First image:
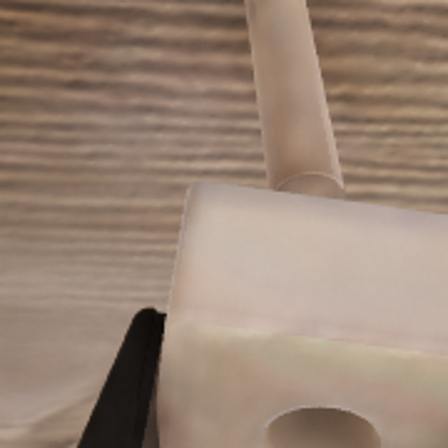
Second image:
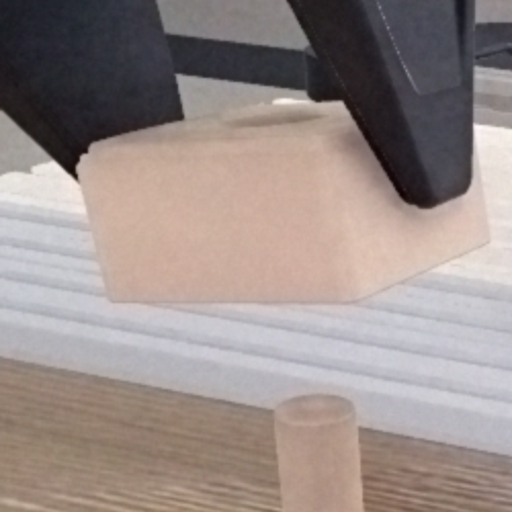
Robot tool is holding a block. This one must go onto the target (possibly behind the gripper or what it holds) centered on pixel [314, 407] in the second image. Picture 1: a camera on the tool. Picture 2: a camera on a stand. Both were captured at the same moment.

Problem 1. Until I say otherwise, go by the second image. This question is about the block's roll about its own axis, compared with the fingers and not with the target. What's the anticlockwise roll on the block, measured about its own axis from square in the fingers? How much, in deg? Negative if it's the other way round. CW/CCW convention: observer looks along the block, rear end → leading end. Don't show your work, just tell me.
-10

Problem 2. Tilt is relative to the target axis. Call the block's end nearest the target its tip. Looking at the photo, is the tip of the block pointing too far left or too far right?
It's pointing too far right.

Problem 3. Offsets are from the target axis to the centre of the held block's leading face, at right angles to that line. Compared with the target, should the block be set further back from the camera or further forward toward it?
Further forward

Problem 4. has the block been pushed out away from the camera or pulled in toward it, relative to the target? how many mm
pushed out away from the camera, 2.0 mm

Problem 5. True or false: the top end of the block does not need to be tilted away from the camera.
True

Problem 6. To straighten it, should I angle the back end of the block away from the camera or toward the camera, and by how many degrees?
Toward the camera, 6 degrees
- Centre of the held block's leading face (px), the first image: (323, 298)
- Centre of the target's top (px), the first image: (308, 201)
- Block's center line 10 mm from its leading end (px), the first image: (323, 386)
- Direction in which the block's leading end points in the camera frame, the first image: [0.04, -0.54, 0.84]
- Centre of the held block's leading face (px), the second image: (309, 270)
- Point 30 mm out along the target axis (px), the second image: (292, 129)
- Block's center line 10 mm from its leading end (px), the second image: (291, 175)
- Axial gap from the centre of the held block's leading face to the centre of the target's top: 0.0147 m
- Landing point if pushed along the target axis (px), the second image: (319, 400)
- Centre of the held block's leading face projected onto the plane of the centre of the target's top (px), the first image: (304, 189)

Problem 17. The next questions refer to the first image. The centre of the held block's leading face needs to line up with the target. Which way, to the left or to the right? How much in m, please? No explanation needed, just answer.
0.0002 m right
